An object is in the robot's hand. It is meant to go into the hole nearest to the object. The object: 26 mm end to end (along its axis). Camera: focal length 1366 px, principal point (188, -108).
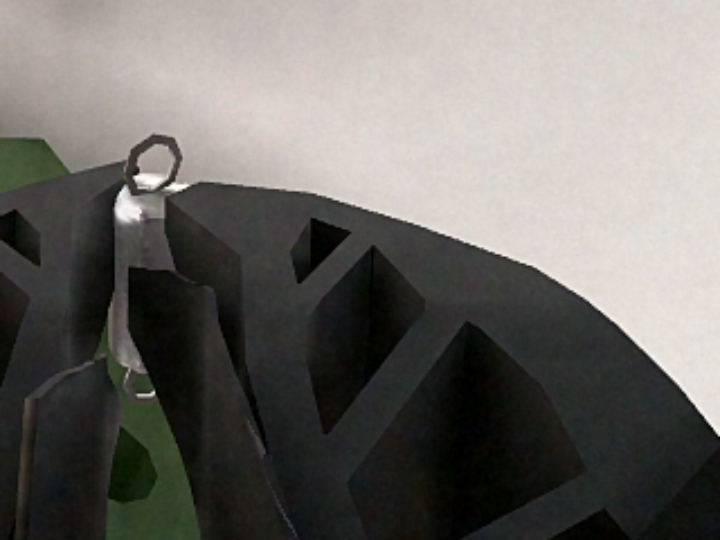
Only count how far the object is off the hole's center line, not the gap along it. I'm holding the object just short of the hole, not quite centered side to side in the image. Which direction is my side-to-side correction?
Leftward.

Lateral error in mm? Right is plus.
1 mm

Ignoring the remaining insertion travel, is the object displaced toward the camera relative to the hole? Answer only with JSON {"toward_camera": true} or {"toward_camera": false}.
{"toward_camera": false}

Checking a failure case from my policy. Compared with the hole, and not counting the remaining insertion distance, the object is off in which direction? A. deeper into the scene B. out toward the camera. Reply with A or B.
A

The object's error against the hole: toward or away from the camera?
Away

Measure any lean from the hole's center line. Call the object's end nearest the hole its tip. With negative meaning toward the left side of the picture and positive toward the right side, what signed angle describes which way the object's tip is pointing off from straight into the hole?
+24°
